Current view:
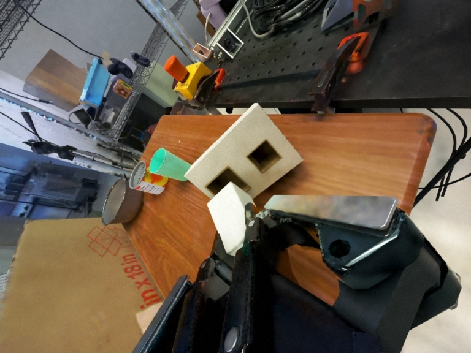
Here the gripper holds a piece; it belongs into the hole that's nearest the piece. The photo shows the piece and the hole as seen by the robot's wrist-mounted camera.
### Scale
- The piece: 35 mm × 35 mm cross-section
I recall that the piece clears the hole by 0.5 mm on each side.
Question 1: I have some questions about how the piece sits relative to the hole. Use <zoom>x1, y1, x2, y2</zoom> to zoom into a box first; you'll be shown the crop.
<zoom>190, 140, 290, 240</zoom>
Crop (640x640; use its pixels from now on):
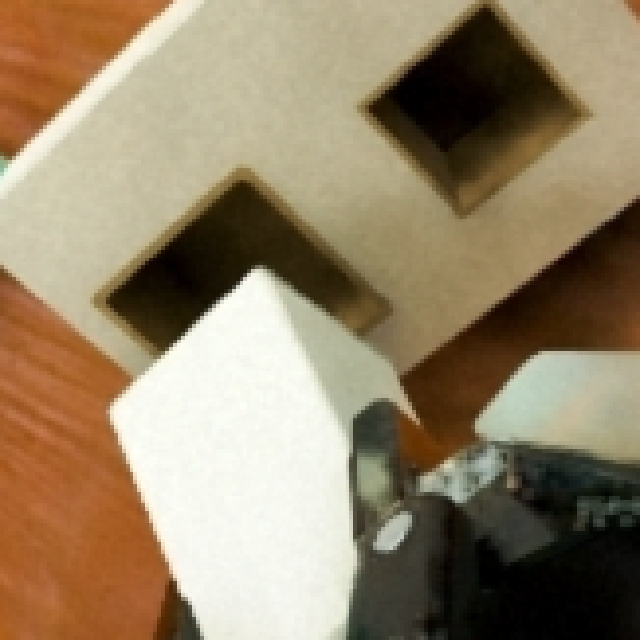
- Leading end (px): [252, 381]
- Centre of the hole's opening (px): [242, 305]
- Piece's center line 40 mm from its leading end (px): [338, 572]
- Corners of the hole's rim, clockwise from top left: [102, 301], [243, 175], [382, 309], [241, 420]
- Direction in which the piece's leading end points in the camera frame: [-0.32, -0.54, 0.78]
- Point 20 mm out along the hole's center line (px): [235, 364]
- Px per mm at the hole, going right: 5.5
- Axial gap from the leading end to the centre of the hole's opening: 19.8 mm
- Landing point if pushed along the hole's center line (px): [257, 322]
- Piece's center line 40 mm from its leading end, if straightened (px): [237, 549]
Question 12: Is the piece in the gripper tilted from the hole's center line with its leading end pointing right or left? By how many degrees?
Left, 20°
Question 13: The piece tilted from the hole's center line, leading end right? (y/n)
No
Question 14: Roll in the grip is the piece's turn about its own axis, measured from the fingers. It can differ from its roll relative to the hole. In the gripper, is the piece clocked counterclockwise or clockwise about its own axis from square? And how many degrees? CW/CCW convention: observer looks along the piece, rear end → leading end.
Counterclockwise, 1°
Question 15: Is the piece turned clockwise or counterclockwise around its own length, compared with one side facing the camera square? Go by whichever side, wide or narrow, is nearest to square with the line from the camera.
Counterclockwise
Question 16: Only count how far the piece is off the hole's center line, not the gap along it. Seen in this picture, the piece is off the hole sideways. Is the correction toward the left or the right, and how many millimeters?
Toward the left, 3.1 mm
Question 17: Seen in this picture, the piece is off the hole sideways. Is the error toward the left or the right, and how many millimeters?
Toward the right, 3.1 mm
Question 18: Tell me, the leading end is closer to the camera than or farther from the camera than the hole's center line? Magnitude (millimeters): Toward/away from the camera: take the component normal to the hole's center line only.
Farther, 3.2 mm
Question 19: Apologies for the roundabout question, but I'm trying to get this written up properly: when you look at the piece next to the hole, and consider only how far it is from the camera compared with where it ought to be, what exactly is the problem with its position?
It's too far from the camera
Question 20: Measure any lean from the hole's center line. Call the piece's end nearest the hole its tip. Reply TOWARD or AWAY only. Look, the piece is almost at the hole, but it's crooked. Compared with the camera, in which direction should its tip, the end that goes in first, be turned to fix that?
AWAY
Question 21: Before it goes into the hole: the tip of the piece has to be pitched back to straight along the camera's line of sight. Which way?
Away from the lens
